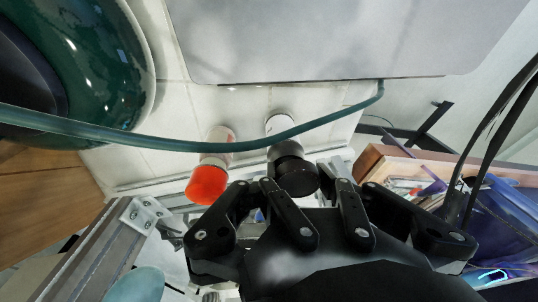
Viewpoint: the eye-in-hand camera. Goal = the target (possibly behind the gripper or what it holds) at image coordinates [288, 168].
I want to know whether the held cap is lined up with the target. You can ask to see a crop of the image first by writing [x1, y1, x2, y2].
[250, 130, 350, 230]
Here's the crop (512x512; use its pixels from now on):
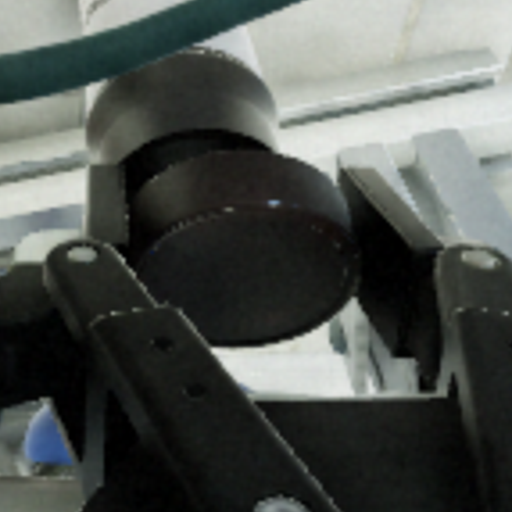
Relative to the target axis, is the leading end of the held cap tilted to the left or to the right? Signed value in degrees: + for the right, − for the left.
4
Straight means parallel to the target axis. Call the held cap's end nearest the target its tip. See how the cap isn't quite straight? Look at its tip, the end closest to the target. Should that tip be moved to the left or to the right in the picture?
Left
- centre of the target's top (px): [194, 199]
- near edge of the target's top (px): [178, 131]
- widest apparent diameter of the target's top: 190 px
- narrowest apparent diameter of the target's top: 127 px
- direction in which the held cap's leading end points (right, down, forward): [0.02, -0.65, 0.76]
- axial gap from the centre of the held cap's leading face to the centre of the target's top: 9.4 mm
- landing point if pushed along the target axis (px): [225, 195]
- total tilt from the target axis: 4°
